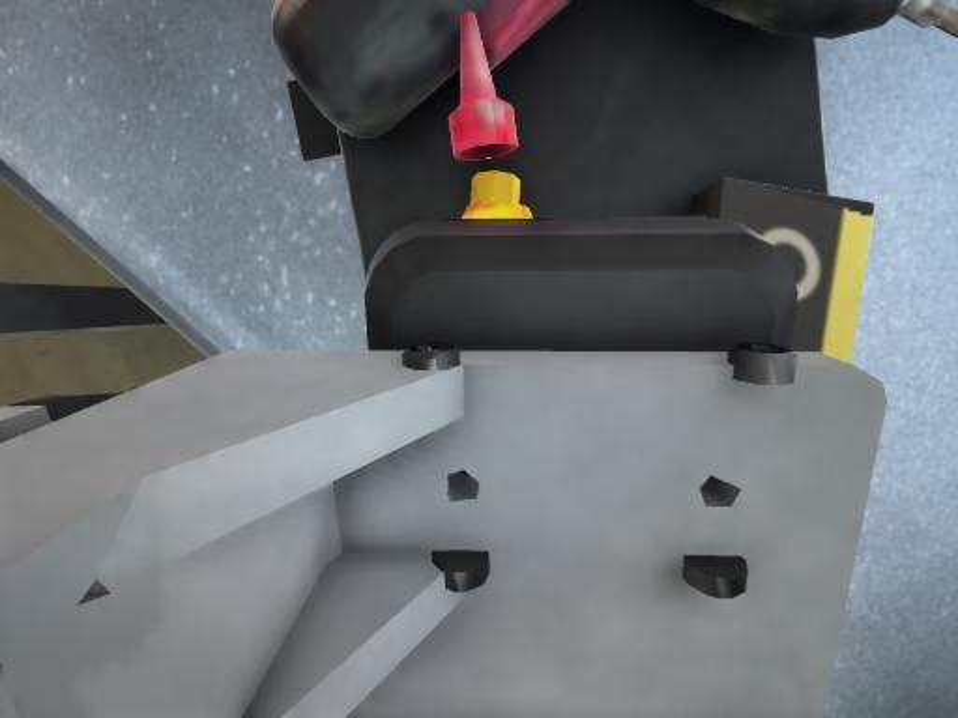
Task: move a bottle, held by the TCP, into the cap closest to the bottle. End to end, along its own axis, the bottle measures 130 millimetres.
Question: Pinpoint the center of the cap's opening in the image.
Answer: [485, 151]

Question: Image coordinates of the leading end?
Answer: [495, 180]

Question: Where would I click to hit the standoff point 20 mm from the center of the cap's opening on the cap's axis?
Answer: [493, 218]

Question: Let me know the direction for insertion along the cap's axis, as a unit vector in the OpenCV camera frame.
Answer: [-0.13, -0.97, -0.19]

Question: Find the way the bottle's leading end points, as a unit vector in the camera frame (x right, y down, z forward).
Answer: [0.05, -1.00, -0.01]

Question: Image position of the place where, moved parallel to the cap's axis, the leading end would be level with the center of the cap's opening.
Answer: [492, 152]

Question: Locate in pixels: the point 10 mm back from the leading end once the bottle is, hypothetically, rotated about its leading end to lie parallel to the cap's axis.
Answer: [499, 212]

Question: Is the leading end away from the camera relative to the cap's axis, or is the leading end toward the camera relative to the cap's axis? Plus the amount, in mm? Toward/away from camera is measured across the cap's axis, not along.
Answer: Can't tell exactly from this view: probably between 2 mm away and 12 mm away. I'd look again from closer, or from another side.

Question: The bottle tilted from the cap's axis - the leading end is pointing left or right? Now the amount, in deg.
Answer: 10 degrees right

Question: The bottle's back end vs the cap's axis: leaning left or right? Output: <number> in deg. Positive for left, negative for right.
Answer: 10

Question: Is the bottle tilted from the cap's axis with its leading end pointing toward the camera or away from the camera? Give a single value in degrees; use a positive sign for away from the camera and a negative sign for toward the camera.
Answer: 11

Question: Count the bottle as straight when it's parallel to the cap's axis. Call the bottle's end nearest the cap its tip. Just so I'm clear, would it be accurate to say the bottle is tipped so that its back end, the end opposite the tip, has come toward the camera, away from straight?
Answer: Yes
